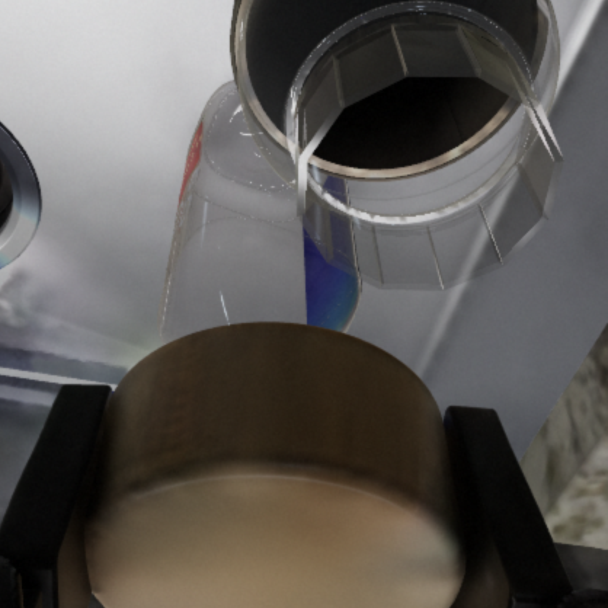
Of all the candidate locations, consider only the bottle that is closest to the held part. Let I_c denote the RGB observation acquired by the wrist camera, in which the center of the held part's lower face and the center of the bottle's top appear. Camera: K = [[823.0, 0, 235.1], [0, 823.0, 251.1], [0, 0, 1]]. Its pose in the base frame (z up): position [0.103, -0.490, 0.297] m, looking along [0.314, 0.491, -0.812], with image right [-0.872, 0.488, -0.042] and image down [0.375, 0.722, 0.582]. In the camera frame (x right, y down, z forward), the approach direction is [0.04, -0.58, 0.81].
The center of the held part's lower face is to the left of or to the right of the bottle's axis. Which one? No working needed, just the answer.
Left

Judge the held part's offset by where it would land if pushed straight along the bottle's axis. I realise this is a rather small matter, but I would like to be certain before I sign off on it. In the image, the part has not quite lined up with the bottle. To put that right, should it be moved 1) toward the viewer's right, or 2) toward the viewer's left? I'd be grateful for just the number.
1

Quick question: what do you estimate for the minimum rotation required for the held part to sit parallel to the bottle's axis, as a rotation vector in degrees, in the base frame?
[3, -2, 0]

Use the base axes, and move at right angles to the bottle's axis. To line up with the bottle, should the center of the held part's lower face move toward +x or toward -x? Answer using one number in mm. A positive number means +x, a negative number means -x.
-33

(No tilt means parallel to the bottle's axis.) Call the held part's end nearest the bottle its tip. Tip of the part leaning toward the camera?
Yes

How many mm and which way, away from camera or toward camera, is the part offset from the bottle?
19 mm away from the camera.

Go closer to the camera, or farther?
Closer.

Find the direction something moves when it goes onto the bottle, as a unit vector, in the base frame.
[0.00, 0.00, -1.00]

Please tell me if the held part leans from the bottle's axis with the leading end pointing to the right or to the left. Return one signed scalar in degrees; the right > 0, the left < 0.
1
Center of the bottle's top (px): (426, 189)
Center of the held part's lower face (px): (272, 439)
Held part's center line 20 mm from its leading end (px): (269, 563)
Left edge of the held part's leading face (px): (111, 450)
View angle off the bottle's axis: 33°
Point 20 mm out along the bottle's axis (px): (446, 259)
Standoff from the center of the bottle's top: 35 mm
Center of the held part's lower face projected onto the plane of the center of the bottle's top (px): (273, 294)
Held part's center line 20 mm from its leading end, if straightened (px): (271, 557)
